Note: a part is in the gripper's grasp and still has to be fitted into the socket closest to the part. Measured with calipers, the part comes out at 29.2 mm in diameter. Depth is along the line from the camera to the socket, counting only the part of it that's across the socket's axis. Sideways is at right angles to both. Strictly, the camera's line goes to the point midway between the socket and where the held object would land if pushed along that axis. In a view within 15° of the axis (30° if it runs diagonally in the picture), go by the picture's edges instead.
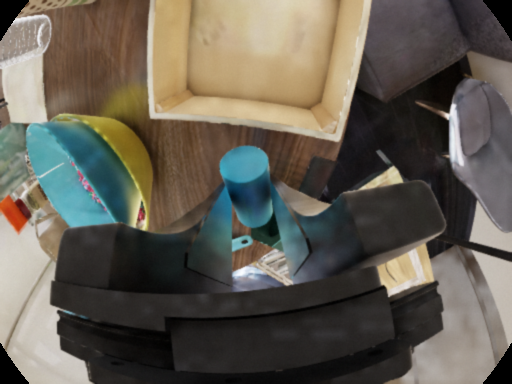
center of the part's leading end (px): [254, 211]
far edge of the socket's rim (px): [259, 214]
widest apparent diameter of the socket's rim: 32 px
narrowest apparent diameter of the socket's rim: 27 px
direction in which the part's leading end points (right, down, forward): [0.10, 0.56, 0.82]
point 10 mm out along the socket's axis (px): [265, 218]
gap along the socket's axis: 29.6 mm
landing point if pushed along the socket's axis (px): [270, 222]
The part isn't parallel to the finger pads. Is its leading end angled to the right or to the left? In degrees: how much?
right, 1 degree
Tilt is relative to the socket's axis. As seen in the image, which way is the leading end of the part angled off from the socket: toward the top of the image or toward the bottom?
bottom
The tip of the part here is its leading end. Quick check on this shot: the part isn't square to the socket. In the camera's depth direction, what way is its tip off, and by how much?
Away from the camera, 14°
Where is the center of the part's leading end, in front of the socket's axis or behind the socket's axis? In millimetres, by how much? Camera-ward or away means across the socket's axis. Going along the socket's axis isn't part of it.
in front, 0.5 mm
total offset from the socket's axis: 0.9 mm
